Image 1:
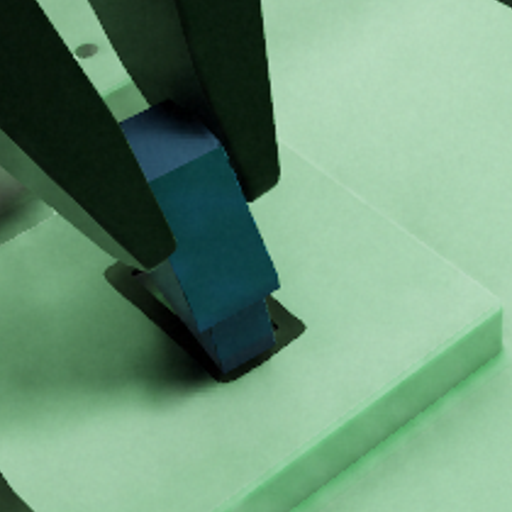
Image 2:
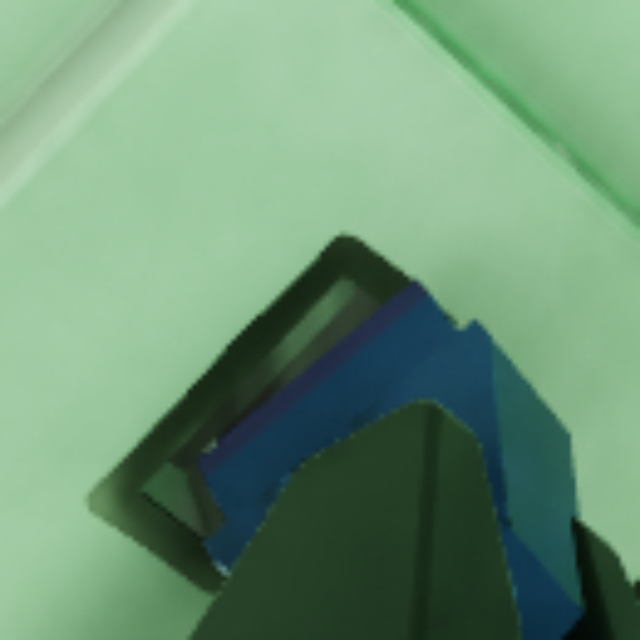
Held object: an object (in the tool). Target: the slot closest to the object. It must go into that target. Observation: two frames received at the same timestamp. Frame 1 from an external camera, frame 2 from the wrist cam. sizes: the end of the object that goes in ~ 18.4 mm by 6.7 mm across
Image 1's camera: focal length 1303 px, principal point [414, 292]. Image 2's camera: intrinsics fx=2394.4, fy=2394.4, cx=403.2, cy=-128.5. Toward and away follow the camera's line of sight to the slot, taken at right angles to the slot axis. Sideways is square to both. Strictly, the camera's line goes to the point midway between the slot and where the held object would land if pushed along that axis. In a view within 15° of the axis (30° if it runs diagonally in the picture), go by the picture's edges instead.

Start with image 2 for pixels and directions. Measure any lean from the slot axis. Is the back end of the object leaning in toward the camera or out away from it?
away
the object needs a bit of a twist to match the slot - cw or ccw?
ccw
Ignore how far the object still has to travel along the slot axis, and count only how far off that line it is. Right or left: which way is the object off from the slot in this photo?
It's off to the right.
